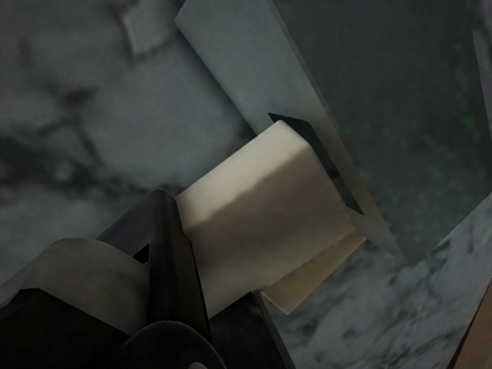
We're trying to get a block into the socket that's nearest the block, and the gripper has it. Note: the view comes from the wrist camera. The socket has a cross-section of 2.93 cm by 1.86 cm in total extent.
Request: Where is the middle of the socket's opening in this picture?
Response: (315, 163)

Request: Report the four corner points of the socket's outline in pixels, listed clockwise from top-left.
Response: (266, 112), (309, 121), (365, 217), (319, 190)

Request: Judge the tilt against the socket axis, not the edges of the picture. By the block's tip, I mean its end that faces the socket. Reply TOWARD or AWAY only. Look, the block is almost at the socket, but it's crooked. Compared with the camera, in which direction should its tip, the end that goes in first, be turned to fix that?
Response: AWAY

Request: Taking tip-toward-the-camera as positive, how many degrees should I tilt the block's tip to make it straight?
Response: -9 degrees

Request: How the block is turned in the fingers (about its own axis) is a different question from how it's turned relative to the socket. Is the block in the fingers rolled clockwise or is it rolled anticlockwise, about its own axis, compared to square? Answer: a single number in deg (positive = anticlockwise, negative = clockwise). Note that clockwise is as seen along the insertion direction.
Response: -3

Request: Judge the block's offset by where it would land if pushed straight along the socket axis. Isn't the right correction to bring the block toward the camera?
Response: No

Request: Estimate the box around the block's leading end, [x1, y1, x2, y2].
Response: [280, 117, 360, 229]

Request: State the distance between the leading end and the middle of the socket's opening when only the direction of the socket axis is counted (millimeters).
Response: 3.1

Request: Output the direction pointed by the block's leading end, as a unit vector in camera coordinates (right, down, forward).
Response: [0.80, -0.58, -0.13]

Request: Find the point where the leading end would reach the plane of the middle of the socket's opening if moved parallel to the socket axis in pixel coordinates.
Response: (331, 163)

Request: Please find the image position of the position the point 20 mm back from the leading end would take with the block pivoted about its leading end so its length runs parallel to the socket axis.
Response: (250, 238)

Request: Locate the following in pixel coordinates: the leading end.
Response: (321, 173)

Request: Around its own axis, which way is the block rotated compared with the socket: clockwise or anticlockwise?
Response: Clockwise
